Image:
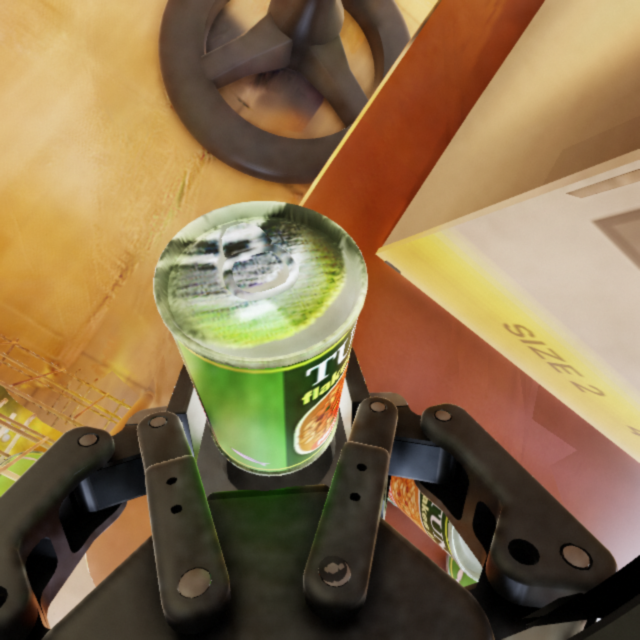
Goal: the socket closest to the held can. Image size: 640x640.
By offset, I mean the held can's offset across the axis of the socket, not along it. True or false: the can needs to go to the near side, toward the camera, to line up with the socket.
True

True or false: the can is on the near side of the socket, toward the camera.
False
